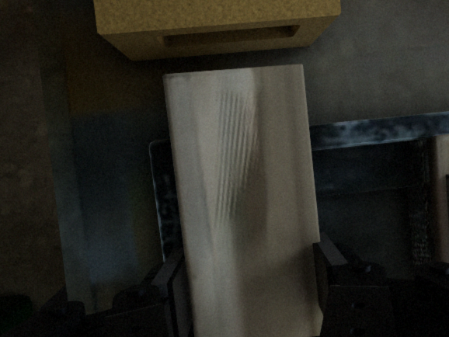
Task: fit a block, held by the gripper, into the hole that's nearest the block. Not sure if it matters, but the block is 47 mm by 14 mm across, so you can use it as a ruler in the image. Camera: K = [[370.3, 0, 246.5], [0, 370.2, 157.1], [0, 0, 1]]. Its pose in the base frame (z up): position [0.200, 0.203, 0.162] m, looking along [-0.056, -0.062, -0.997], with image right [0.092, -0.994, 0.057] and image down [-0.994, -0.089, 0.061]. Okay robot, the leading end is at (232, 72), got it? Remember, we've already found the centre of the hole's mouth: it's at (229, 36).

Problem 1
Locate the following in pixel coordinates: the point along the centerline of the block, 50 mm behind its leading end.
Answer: (248, 215)
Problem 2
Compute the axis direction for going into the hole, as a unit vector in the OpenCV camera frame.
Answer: [-0.10, -0.99, -0.07]
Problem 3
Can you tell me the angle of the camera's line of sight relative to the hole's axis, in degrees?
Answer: 75.6°
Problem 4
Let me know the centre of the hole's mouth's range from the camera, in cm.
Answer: 14.0 cm
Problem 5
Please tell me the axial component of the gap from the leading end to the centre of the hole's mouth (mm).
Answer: 13.6 mm
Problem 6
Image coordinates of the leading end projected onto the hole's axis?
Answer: (233, 75)
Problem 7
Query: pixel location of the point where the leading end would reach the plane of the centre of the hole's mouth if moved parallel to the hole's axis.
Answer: (228, 32)
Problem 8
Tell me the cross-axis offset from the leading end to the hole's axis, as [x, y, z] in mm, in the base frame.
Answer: [0.0, -0.2, -6.1]
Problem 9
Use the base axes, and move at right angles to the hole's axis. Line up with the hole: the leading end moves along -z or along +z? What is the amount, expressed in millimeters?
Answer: -z, 6.1 mm
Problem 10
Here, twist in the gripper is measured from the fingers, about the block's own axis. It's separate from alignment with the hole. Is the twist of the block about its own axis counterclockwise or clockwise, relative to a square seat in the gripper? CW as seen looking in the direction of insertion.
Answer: clockwise
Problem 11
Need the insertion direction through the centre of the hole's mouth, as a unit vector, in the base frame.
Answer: [0.98, 0.19, 0.00]
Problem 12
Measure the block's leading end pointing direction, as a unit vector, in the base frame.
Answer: [0.98, 0.20, 0.00]
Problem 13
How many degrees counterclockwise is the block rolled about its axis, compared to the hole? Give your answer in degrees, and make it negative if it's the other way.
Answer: -7.4
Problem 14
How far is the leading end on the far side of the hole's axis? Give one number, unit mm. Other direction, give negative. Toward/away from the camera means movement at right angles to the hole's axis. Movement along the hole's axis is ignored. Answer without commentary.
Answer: -6.1
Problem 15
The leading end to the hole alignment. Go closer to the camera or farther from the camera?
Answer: farther
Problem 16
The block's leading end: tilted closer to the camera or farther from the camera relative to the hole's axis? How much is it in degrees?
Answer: farther, 0.2°
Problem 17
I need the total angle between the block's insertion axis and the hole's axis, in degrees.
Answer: 0.7°
